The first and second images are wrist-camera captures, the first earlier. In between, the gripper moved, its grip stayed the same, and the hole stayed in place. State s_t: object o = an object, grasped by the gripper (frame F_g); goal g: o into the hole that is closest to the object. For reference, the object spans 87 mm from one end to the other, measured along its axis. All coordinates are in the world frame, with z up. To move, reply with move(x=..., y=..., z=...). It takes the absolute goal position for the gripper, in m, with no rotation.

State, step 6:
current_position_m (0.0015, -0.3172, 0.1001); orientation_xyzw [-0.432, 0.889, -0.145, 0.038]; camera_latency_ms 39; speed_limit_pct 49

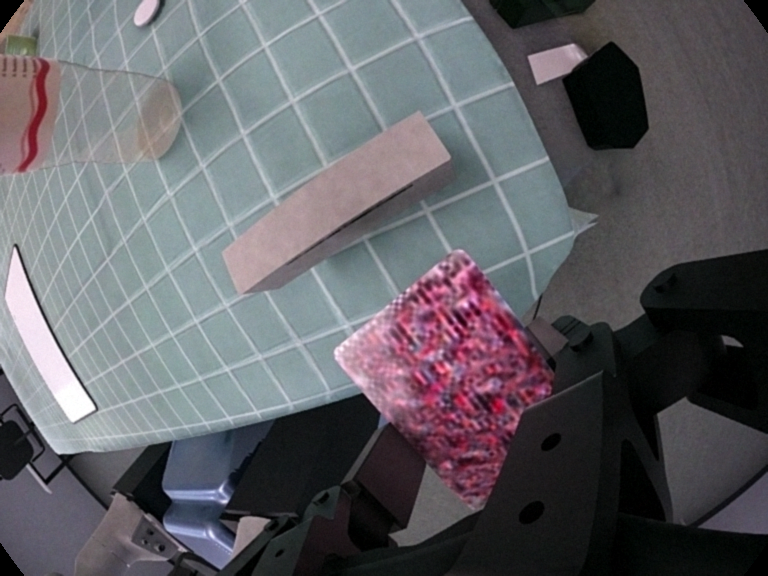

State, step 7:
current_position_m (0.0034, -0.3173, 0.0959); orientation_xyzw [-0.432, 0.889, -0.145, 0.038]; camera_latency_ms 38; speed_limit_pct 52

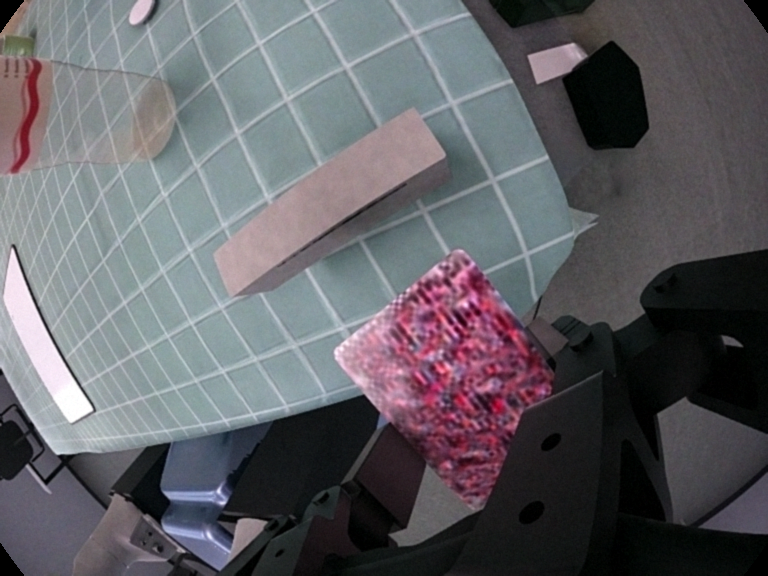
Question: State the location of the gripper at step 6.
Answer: (0.0015, -0.3172, 0.1001)
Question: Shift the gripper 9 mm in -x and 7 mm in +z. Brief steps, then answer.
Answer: Now at (0.0034, -0.3173, 0.0959)
Move by (-0.0090, 0.0000, 0.0070)
x: 0.0034 - 0.0090 = -0.0056
y: -0.3173 + 0.0000 = -0.3173
z: 0.0959 + 0.0070 = 0.1029
Answer: move(x=-0.0056, y=-0.3173, z=0.1029)
